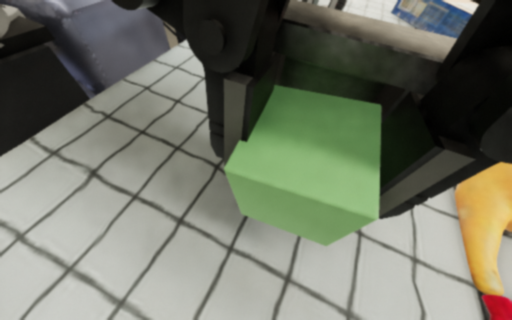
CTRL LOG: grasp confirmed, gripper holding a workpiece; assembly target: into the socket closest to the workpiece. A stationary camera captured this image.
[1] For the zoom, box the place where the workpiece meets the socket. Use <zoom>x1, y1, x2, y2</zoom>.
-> <zoom>190, 0, 500, 310</zoom>
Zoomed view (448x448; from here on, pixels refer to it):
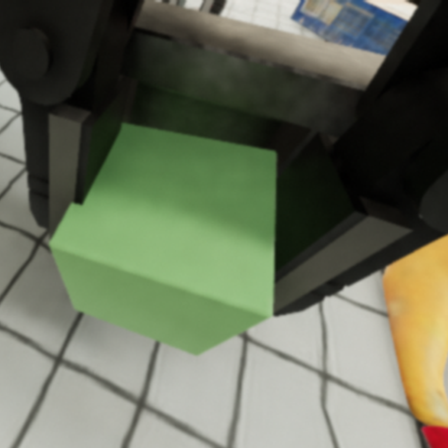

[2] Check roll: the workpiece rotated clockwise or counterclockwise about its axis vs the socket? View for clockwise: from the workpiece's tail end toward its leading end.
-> Counterclockwise

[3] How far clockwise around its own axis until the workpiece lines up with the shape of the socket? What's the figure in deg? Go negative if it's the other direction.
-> 7

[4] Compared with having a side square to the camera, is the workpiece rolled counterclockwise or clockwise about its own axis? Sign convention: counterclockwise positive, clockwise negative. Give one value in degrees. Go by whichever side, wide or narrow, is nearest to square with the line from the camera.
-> 0

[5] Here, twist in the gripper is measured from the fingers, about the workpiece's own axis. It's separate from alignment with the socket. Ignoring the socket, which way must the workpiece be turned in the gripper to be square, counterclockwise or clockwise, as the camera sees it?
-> It must be turned clockwise in the gripper.

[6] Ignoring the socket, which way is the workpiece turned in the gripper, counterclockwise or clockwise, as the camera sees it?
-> It's turned counterclockwise in the gripper.

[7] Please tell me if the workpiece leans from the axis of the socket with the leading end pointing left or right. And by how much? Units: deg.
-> 1° right

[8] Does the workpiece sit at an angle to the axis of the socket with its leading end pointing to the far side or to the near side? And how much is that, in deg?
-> 4° to the near side

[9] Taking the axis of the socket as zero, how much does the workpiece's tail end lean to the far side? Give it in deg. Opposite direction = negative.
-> 4

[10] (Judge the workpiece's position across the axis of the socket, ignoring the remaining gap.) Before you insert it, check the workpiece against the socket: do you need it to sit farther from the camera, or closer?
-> Closer

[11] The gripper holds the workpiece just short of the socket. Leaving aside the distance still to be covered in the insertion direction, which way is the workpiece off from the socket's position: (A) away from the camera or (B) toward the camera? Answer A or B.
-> A
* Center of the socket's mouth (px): (180, 174)
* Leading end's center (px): (173, 191)
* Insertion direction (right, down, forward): [0.34, -0.76, 0.55]
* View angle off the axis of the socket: 39°
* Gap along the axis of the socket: 0.0027 m
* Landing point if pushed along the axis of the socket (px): (175, 184)
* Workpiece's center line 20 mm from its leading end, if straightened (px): (158, 248)
